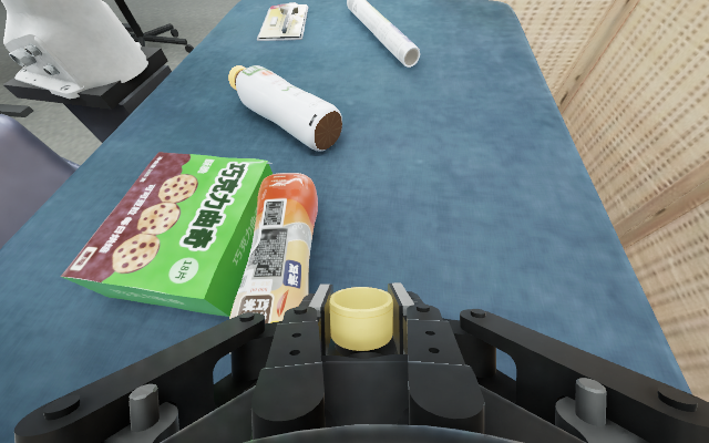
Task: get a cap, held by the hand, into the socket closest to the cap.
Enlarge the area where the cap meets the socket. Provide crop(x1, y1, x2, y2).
crop(280, 250, 420, 390)
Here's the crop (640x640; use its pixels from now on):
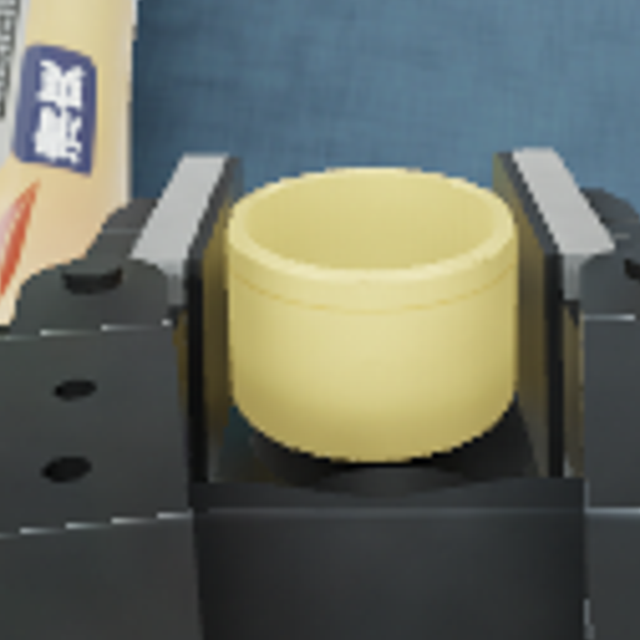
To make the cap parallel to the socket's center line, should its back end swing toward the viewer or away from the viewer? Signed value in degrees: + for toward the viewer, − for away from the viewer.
-6
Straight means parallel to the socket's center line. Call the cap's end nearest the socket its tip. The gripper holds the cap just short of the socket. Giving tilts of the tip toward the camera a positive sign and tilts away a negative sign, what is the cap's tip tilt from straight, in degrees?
-6°
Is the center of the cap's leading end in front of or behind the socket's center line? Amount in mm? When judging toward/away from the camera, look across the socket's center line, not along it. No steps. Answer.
in front, 2 mm
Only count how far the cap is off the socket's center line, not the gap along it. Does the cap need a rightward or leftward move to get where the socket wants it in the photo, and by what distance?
Rightward, 2 mm
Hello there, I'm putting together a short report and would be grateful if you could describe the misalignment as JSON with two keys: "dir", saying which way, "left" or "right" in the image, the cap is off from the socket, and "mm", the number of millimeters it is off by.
{"dir": "left", "mm": 2}
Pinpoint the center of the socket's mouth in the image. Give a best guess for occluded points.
[395, 431]
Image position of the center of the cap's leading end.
[372, 386]
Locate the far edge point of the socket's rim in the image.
[393, 373]
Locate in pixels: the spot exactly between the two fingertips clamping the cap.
[369, 256]
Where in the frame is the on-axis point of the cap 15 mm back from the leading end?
[370, 251]
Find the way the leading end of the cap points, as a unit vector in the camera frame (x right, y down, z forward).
[0.02, 0.99, 0.10]
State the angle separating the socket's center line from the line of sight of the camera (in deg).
66°
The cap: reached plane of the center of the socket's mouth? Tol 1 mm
no
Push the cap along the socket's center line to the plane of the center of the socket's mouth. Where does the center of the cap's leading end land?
[374, 438]
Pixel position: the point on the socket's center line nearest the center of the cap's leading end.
[394, 379]
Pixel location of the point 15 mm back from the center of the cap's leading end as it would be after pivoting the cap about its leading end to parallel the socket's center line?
[369, 245]
